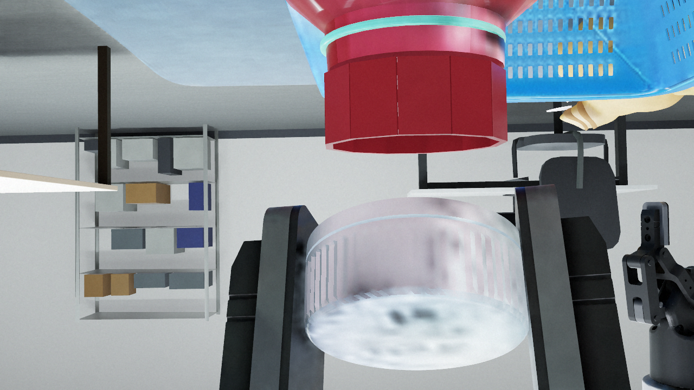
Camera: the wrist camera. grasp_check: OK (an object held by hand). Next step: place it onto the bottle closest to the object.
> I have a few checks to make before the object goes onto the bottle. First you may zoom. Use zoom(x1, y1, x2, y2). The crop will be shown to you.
zoom(290, 80, 600, 390)
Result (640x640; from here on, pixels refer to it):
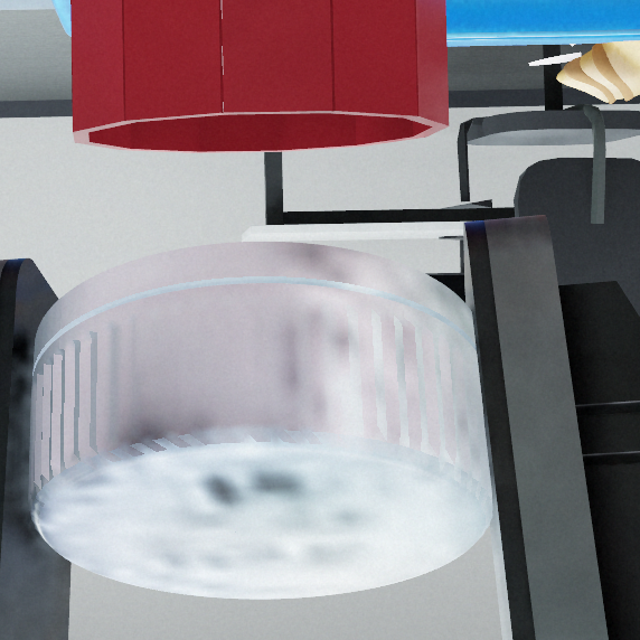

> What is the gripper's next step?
Swing the object's tail end 29° farther from the camera, pivoting on its leading end. Then push it straight on.
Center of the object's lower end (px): [254, 355]
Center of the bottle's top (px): [255, 134]
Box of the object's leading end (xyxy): [34, 242, 480, 443]
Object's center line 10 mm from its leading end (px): [257, 458]
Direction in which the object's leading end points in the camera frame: [0.03, -0.85, 0.52]
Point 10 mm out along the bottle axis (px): [258, 244]

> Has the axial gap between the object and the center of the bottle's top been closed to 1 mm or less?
No
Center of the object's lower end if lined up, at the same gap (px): [260, 355]
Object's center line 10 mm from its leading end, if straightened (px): [257, 466]
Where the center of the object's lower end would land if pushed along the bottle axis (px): [250, 134]
